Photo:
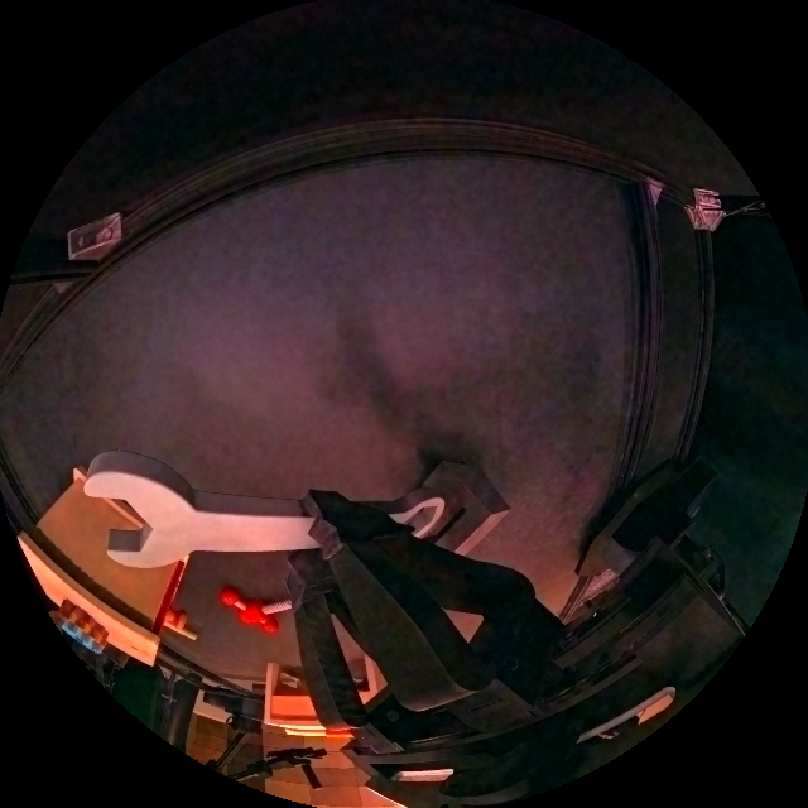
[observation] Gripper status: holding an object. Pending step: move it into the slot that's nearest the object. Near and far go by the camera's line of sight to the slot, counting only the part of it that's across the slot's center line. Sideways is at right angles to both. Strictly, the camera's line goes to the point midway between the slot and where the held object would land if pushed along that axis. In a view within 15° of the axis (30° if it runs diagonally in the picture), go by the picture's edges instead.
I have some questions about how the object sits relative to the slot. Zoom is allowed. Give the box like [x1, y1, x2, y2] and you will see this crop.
[210, 370, 540, 700]
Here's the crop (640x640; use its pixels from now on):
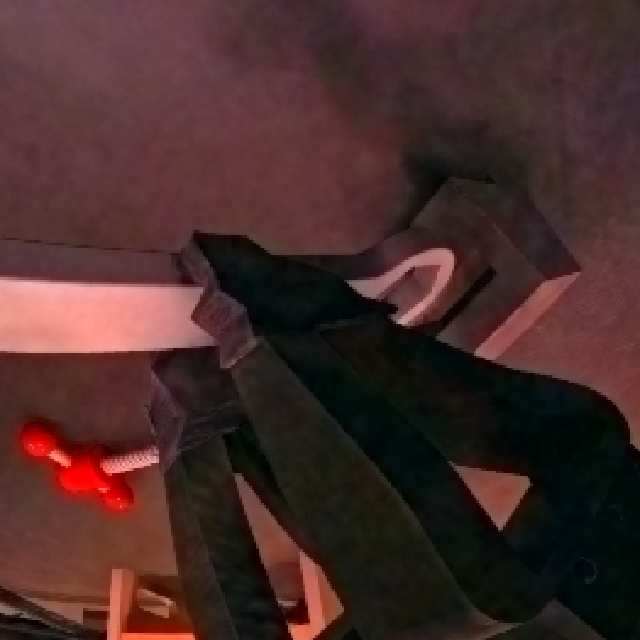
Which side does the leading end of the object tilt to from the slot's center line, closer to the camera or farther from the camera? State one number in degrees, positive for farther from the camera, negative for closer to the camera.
-3
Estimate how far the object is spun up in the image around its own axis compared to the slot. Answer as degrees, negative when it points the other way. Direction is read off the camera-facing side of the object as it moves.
+4
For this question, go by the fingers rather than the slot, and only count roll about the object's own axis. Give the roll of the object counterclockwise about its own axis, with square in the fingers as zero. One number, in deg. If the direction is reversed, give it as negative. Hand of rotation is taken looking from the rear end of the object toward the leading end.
+3
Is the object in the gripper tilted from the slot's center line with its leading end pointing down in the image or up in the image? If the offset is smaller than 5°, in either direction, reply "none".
none
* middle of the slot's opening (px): (447,303)
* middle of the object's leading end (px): (431,281)
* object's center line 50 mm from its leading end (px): (311,294)
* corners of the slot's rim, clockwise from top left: (475,248), (498,273), (420,353), (401,328)
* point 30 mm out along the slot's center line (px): (391,313)
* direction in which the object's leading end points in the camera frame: [0.64, 0.23, 0.73]
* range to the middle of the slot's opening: 17.9 cm
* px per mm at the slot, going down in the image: 3.1
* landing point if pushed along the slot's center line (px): (443,280)
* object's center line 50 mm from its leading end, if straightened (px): (318,293)
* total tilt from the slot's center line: 3°
